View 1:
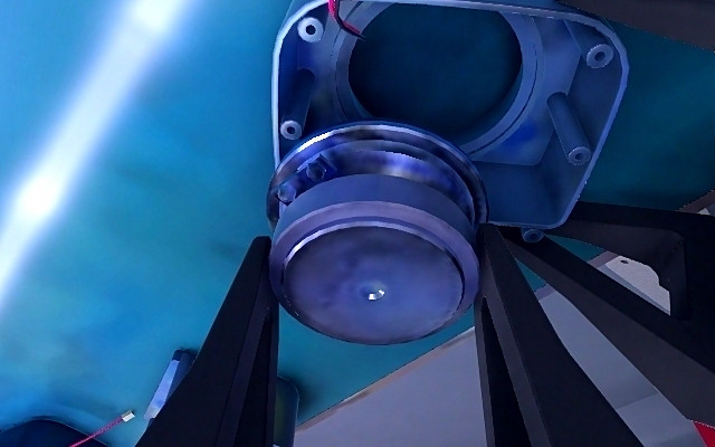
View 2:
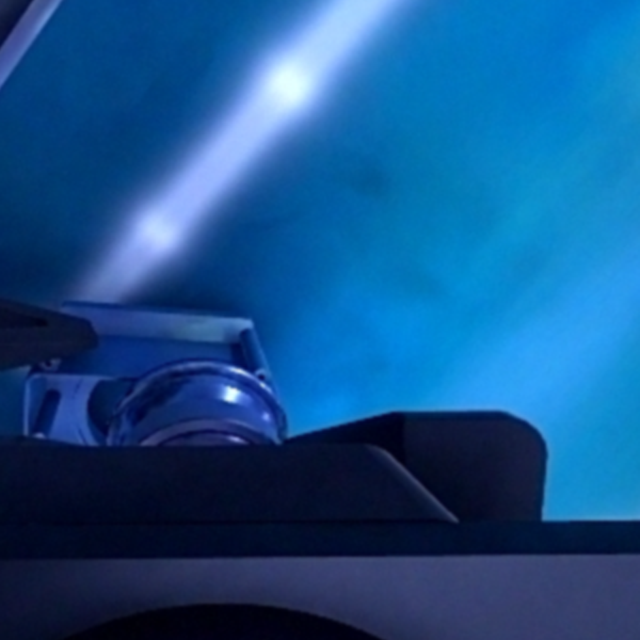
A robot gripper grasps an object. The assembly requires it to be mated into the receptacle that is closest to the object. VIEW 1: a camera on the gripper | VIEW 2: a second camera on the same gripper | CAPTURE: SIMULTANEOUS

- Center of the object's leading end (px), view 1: (376,209)
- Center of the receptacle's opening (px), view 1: (439,125)
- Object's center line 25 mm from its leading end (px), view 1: (372,287)
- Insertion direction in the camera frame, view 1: [0.06, -0.68, 0.73]
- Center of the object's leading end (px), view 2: (197,435)
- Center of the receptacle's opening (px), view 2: (149,457)
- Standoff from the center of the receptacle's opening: 12 mm
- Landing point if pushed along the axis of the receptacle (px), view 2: (194,413)
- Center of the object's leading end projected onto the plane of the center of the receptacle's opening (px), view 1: (377,179)

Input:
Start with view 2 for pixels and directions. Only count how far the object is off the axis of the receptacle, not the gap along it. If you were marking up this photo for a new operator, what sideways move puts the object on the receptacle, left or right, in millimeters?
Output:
Left, 15 mm

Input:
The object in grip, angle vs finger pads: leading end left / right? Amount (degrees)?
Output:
Unclear from this view: probably between 31° left and 4° right. I'd look again from closer, or from another side.

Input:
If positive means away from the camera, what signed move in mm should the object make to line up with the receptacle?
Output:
+16 mm

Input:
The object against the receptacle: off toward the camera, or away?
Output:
toward the camera

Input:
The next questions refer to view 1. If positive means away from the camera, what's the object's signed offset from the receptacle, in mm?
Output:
+16 mm

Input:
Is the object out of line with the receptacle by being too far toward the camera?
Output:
No
